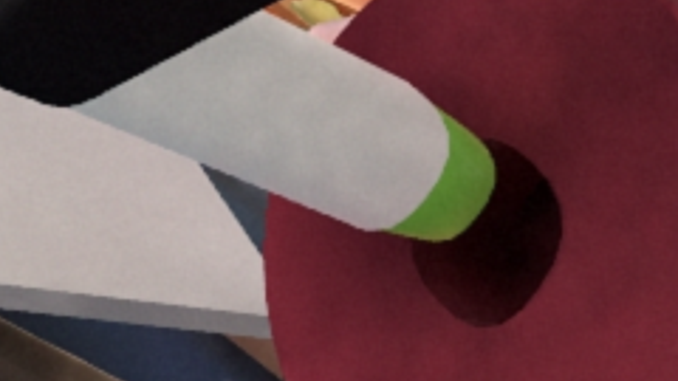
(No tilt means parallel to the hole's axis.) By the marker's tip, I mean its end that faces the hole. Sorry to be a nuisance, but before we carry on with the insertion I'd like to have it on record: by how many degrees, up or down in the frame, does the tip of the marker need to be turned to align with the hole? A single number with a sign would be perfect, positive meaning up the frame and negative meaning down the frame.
+8°
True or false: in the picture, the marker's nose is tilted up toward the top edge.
False
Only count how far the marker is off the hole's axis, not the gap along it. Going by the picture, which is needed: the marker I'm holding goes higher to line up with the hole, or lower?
lower
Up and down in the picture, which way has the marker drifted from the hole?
Up
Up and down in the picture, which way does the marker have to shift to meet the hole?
Down
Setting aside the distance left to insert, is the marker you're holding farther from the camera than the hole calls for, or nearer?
Farther
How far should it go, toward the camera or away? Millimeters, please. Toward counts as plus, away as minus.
+2.1 mm
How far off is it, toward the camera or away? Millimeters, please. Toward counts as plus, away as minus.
-2.1 mm
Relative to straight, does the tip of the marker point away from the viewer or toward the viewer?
away
